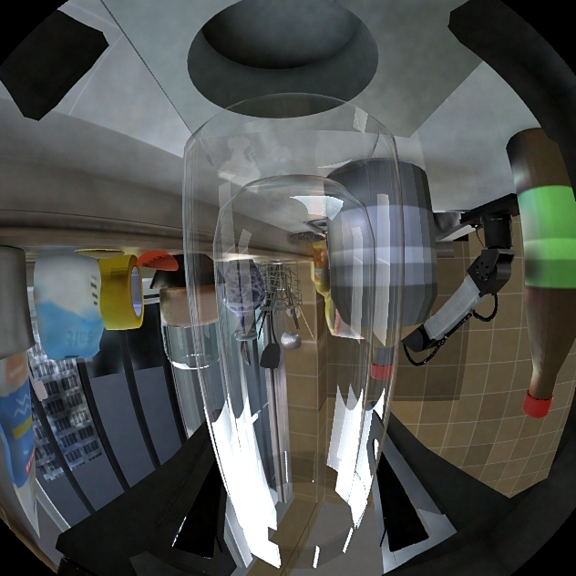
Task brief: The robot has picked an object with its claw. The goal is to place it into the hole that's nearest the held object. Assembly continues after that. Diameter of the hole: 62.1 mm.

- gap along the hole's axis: 29.7 mm
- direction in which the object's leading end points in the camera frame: [-0.04, -0.99, -0.16]
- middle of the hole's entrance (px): (283, 69)
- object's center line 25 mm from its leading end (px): (293, 225)
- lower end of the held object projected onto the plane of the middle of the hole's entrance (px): (284, 74)
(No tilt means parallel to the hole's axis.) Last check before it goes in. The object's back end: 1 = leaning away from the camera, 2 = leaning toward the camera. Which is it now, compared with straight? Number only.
1
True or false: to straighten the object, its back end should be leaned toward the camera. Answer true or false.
true
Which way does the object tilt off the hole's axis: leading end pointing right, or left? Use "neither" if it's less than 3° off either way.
neither
